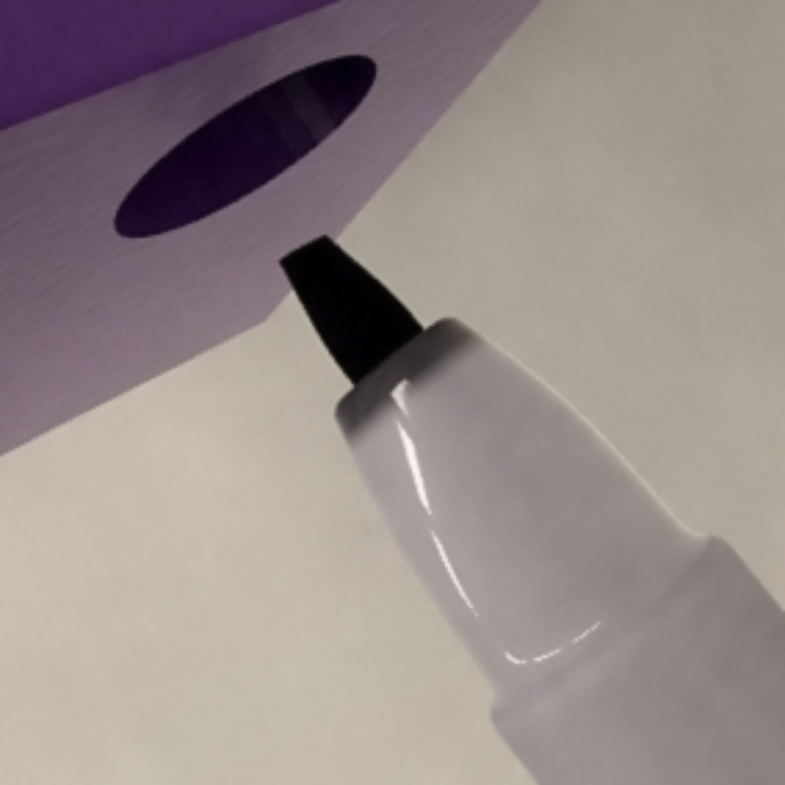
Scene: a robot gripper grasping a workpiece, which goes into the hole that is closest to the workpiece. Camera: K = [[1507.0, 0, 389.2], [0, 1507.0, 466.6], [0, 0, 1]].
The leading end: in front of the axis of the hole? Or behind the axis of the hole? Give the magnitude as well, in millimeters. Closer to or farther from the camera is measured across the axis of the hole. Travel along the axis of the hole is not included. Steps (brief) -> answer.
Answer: Leading end at (294, 239), hole at (247, 150)
Gap along the axis ≈ 4.9 mm
Pushed straight in, it lands at (247, 165)
Its miss has a component of 12.2 px away from the viewer
Scale that way ≈ 4.93 px/mm
Offset = 12.2 / 4.93 = 2.5 mm
So: 2.5 mm behind

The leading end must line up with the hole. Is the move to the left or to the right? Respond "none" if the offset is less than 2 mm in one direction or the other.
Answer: none

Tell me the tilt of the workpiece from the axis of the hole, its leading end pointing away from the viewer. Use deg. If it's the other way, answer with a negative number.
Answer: -1

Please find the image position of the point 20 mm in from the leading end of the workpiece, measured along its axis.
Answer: (522, 525)

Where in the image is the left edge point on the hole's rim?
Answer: (118, 234)

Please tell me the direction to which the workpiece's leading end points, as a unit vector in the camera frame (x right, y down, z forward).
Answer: [-0.62, -0.78, 0.02]
